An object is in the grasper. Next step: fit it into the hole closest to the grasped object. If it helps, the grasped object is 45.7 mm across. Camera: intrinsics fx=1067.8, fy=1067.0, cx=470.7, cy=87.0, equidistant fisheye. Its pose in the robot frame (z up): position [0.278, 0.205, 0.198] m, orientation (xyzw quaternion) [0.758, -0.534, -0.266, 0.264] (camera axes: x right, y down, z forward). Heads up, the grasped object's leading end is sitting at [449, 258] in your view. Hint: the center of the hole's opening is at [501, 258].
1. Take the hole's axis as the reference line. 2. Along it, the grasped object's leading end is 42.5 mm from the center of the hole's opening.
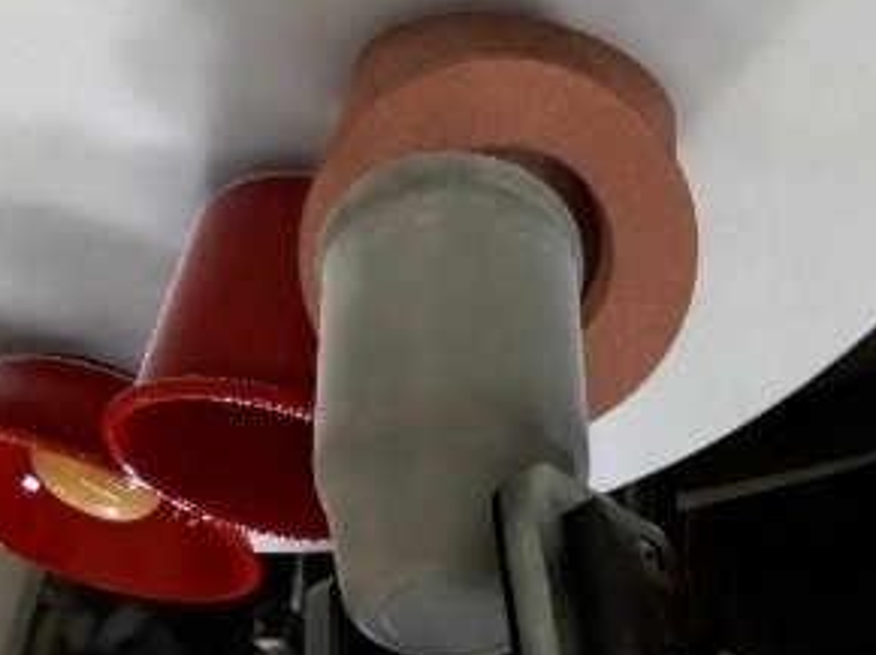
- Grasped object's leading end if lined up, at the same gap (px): [516, 306]
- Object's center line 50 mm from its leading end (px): [452, 483]
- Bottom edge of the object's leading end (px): [449, 353]
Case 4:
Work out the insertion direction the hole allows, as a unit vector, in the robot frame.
[-0.67, -0.07, -0.74]
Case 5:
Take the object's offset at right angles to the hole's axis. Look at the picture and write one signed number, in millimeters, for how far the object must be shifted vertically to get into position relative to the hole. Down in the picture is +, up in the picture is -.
+9 mm
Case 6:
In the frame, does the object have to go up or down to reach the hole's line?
It has to go down in the frame.
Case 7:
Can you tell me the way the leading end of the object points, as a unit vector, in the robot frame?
[-0.27, 0.06, -0.96]
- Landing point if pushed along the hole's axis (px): [446, 219]
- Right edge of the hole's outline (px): [614, 256]
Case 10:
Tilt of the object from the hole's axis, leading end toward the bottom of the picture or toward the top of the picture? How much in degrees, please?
Up, 27 degrees
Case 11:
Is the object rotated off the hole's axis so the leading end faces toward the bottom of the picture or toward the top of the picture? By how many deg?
Up, 27 degrees
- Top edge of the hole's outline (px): [501, 144]
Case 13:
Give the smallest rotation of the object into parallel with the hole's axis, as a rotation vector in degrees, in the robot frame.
[-7, 26, 4]
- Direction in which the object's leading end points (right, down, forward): [-0.02, -0.50, 0.87]
